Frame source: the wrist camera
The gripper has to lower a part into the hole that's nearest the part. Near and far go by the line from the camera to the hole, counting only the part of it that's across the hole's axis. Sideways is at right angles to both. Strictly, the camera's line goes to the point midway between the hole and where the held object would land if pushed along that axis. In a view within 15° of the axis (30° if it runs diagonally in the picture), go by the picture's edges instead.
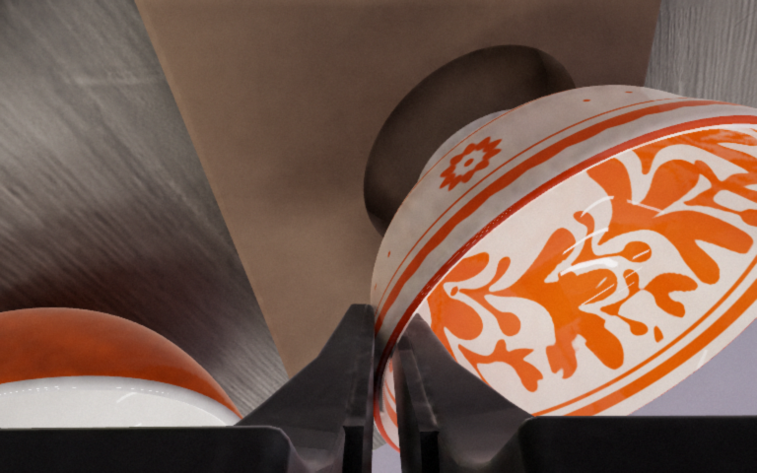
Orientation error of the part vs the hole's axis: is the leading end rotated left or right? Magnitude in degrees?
right, 4 deg
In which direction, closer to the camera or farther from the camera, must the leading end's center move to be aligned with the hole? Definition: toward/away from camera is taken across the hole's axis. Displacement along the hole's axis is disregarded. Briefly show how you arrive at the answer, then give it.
Leading end at x=490, y=181, hole at x=475, y=161
Gap along the axis ≈ 3.6 mm
Pushed straight in, it lands at x=484, y=174
Its miss has a component of 15.1 px farther from the camera
Scale that way ≈ 2.27 px/mm
Offset = 15.1 / 2.27 = 6.7 mm
So: closer
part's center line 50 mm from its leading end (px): x=583, y=302
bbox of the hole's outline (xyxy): [363, 45, 579, 255]
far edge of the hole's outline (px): x=525, y=215
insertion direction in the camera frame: [-0.39, -0.61, 0.69]
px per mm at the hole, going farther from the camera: 2.3
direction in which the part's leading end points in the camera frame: [-0.33, -0.65, 0.68]
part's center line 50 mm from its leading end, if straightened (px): x=594, y=294
